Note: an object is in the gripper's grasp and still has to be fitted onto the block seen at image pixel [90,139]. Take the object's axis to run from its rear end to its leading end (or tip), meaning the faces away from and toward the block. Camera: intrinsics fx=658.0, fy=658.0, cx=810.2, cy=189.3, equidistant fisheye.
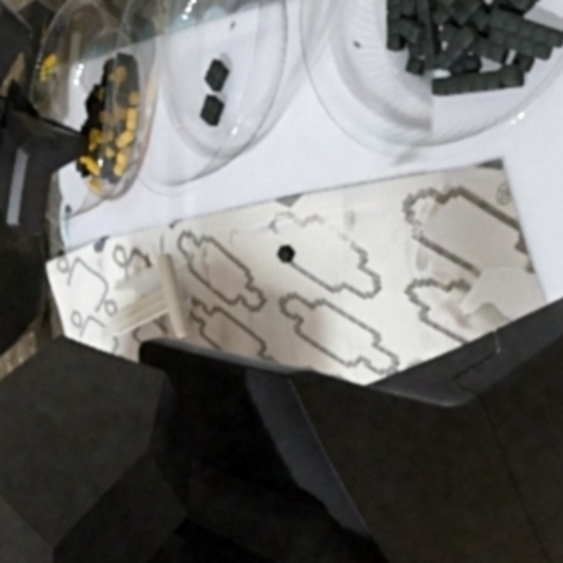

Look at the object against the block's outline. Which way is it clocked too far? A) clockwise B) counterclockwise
B

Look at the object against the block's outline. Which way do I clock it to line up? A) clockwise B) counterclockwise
A

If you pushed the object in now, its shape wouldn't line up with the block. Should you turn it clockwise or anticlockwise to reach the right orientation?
Turn it clockwise.
